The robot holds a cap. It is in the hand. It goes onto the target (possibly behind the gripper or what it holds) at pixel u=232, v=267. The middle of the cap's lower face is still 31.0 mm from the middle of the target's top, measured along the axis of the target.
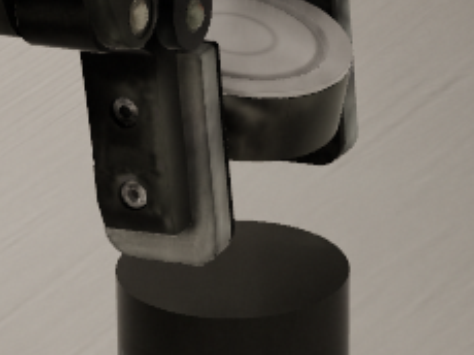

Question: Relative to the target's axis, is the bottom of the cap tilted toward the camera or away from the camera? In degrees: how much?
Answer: 6° away
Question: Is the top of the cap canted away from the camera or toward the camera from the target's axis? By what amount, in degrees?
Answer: 6° toward
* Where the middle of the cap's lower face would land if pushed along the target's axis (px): [222, 268]
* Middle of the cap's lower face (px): [220, 100]
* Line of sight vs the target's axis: 65°
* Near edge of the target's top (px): [233, 318]
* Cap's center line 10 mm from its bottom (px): [231, 47]
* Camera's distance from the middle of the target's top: 64.6 cm
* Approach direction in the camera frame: [0.03, 0.90, 0.43]
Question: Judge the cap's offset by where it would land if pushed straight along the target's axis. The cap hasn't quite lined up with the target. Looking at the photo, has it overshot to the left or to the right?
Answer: It has overshot to the left.
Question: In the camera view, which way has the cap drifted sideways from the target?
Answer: To the left
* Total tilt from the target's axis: 12°
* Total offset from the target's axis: 1.7 mm
